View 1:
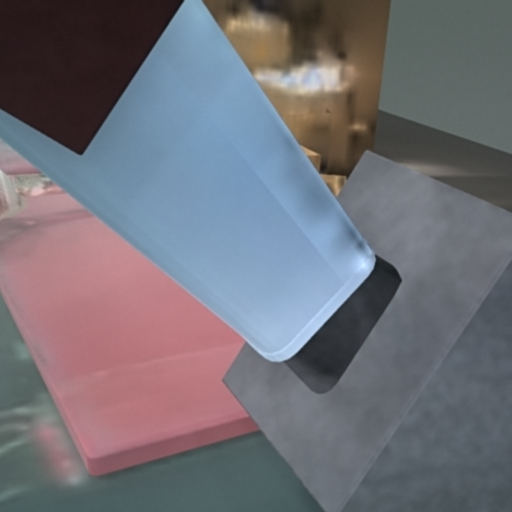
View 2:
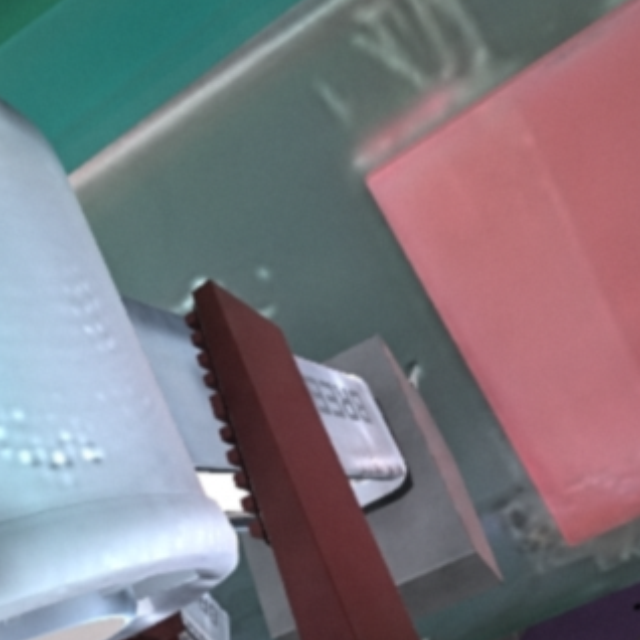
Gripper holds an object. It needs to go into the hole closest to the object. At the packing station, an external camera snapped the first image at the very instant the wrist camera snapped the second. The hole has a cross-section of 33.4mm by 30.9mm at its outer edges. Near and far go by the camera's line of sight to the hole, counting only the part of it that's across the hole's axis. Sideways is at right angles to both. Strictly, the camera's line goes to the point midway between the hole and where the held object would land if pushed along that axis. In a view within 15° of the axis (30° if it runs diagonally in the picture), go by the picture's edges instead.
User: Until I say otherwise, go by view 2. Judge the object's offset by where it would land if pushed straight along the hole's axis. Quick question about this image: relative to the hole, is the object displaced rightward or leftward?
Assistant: It's displaced rightward.

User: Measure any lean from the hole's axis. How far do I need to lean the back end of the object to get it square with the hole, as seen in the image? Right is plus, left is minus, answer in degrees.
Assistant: 4°

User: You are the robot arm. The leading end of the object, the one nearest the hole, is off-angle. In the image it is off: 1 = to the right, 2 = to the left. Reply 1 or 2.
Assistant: 1

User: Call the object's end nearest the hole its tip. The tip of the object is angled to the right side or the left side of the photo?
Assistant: It is angled to the right side.

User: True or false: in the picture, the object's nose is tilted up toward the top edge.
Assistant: True

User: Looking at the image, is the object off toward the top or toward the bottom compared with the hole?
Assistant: It's off toward the bottom of the image.
